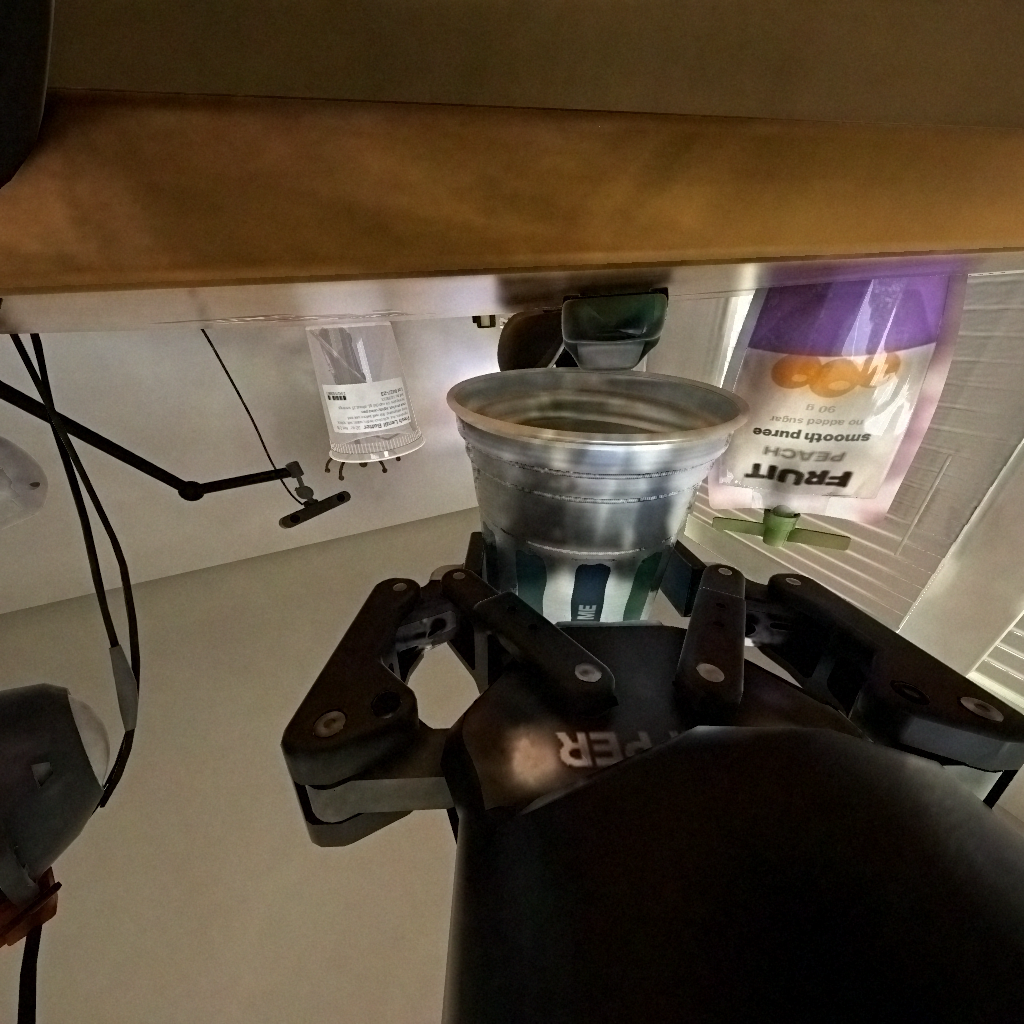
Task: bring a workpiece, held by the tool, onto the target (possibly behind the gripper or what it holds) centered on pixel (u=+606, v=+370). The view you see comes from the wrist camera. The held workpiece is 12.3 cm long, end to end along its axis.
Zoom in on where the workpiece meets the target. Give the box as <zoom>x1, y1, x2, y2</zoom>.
<zoom>300, 250, 800, 750</zoom>
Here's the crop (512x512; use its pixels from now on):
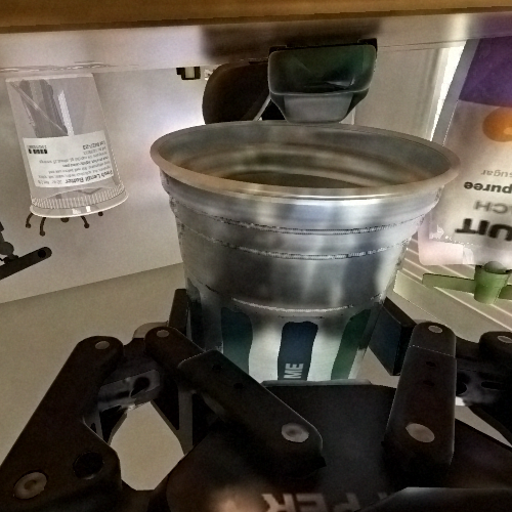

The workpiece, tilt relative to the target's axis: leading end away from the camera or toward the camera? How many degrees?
1° toward

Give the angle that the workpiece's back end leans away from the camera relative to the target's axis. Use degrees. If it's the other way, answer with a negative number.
1

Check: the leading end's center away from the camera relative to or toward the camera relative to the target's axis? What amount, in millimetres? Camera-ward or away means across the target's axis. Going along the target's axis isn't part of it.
Can't tell exactly from this view: somewhere between 4.0 mm toward and 6.0 mm away. I'd look again from closer, or from another side.

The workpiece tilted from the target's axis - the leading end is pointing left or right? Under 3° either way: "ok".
Right

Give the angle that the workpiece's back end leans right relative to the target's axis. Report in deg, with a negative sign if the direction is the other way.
-4

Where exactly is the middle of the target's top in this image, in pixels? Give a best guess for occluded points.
(314, 123)

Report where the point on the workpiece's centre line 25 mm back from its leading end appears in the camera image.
(287, 212)

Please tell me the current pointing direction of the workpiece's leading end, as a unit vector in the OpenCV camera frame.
[0.00, -0.86, -0.51]

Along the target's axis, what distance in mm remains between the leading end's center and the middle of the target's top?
5.9 mm

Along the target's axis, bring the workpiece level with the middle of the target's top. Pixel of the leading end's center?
(296, 123)
